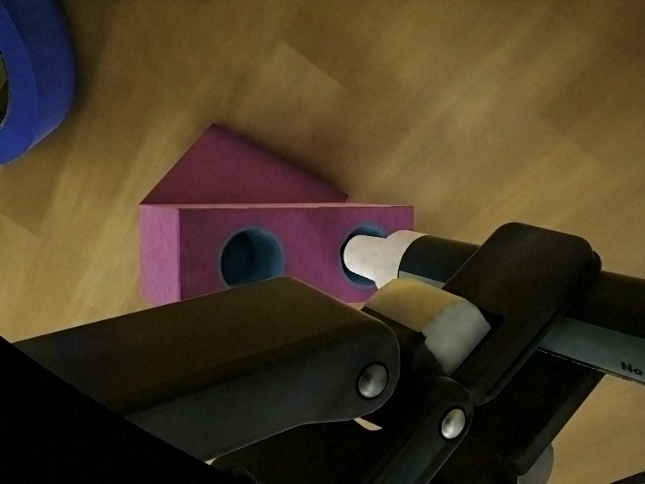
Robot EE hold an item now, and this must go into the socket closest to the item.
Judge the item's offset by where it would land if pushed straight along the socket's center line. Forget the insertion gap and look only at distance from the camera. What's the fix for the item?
Move it away from the camera.

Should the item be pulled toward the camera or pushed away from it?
pushed

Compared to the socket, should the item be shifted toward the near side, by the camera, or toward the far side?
Toward the far side, 12.1 mm.

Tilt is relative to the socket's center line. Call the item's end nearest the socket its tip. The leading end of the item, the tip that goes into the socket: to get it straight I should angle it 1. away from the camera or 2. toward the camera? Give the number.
1

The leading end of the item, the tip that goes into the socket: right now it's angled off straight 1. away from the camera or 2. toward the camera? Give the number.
2

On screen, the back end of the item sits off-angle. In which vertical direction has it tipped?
Down
